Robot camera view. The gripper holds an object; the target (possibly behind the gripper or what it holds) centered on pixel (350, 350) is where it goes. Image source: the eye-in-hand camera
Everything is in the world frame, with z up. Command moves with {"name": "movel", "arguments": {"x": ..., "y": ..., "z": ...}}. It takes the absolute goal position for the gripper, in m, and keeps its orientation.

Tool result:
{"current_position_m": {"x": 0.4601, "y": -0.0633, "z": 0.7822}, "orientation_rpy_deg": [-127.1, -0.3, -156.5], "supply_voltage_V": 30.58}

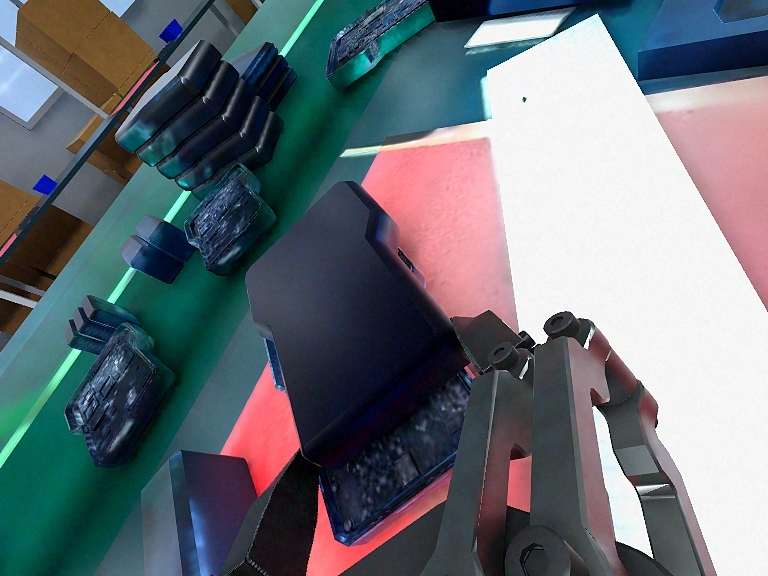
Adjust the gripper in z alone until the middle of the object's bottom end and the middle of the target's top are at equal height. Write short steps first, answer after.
Now at {"x": 0.4601, "y": -0.0633, "z": 0.7822}
Move by {"x": 0.0000, "y": 0.0000, "z": -0.0019}
x: 0.4601 + 0.0000 = 0.4601
y: -0.0633 + 0.0000 = -0.0633
z: 0.7822 - 0.0019 = 0.7803
Answer: {"name": "movel", "arguments": {"x": 0.4601, "y": -0.0633, "z": 0.7803}}
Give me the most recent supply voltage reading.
30.58 V
